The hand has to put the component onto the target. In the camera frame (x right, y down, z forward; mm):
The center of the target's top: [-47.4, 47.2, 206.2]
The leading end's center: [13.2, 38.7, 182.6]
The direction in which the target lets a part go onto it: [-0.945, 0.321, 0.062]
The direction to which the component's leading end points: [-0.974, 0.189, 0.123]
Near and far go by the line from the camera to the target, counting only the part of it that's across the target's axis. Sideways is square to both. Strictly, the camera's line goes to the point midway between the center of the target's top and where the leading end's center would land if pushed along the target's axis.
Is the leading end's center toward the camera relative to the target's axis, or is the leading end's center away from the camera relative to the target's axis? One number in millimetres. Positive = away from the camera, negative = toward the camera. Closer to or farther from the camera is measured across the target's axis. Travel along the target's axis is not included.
-17.4

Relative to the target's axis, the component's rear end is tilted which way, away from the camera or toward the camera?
Toward

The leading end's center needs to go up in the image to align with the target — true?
Yes

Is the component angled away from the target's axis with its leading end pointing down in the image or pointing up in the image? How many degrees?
Up, 8°
